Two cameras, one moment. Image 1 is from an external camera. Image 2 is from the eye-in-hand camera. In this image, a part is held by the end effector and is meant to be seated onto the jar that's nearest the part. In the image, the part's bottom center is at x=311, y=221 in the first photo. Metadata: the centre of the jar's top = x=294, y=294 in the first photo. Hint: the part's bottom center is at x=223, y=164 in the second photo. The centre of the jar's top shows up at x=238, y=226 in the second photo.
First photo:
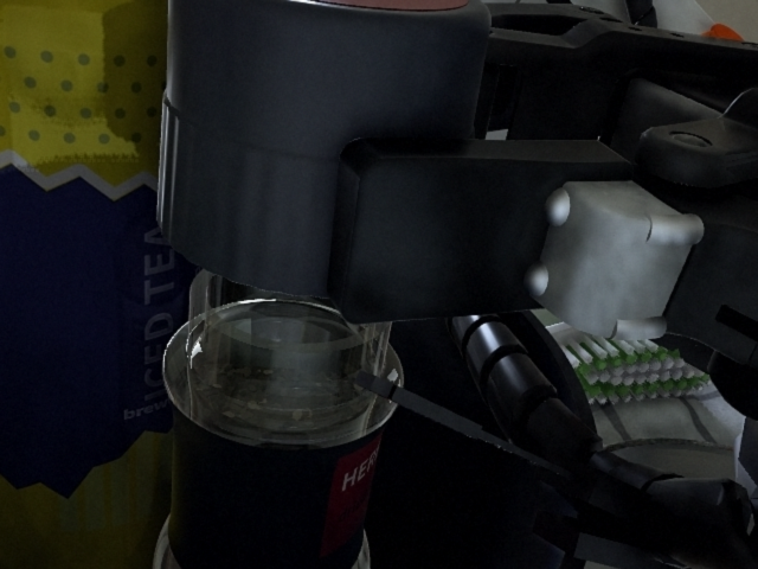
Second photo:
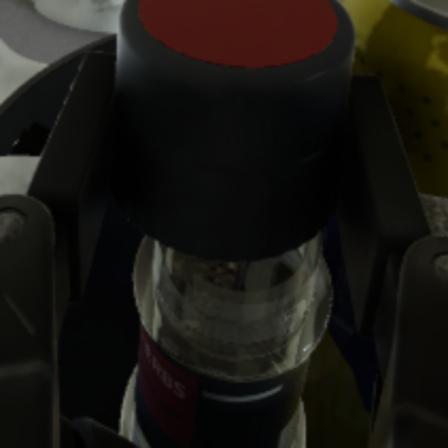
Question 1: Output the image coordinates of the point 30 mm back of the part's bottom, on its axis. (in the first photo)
x=332, y=11

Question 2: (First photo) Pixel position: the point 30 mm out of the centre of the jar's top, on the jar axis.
x=314, y=115

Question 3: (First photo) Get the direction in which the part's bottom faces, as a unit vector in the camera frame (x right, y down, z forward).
[-0.13, 0.86, 0.49]

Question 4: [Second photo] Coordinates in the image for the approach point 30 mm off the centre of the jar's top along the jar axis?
x=254, y=105

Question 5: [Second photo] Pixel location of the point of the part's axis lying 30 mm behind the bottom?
x=235, y=28

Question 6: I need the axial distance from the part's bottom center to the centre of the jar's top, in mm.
15.3 mm

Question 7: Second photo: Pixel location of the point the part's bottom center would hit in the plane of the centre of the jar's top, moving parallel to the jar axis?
x=217, y=223

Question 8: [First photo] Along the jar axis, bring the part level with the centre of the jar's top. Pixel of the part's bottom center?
x=301, y=308

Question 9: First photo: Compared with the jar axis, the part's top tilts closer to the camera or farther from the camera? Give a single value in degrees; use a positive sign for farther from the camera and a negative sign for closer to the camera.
-1

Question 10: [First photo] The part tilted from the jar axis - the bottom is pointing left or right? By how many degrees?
right, 1°

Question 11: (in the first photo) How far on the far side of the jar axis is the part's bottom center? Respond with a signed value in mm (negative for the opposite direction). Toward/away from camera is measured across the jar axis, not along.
-4.1

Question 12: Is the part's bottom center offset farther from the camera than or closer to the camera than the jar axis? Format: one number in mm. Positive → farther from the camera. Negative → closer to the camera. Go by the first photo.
-4.1
